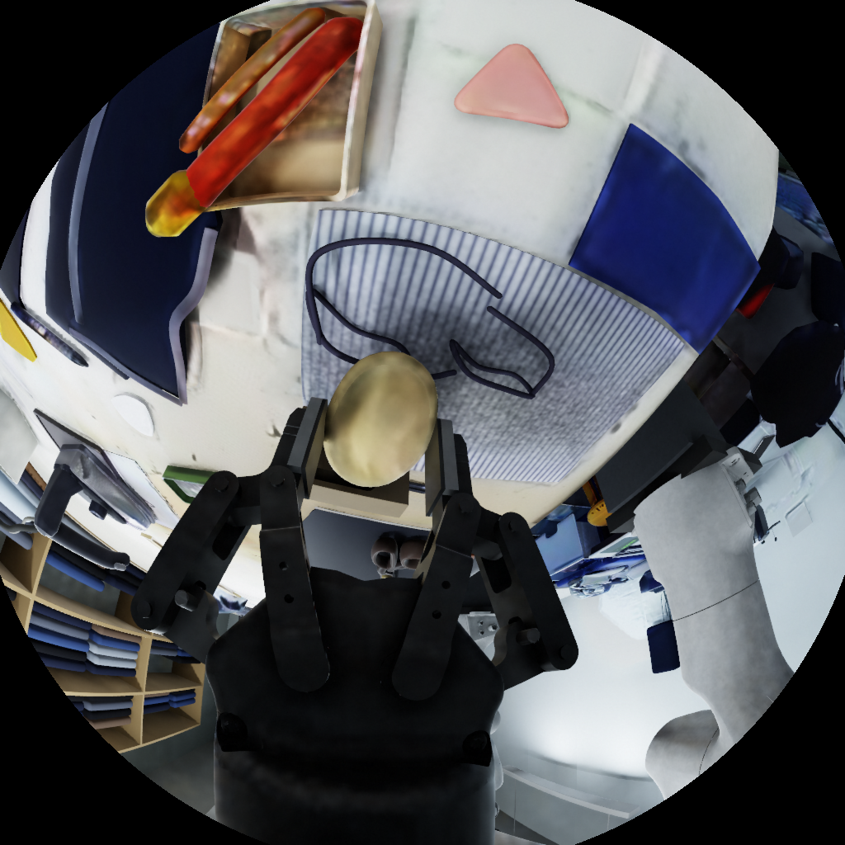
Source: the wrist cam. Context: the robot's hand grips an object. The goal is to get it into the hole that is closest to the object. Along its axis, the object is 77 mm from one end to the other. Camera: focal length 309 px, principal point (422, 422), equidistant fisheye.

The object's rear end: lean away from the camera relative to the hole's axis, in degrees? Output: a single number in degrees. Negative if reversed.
8
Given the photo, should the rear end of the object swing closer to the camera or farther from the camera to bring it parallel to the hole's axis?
Closer
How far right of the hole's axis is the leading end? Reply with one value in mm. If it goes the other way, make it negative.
10.0
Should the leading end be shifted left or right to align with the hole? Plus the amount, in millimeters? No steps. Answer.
10.0 mm left
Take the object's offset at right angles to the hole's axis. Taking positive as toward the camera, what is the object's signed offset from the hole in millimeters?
+5.3 mm
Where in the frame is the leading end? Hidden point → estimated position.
(359, 484)
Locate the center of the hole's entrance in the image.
(341, 479)
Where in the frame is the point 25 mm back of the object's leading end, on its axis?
(370, 451)
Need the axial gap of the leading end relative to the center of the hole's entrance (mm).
10.2
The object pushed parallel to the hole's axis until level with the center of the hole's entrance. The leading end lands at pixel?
(355, 493)
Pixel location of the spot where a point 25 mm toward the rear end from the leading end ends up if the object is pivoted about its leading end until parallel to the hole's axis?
(370, 457)
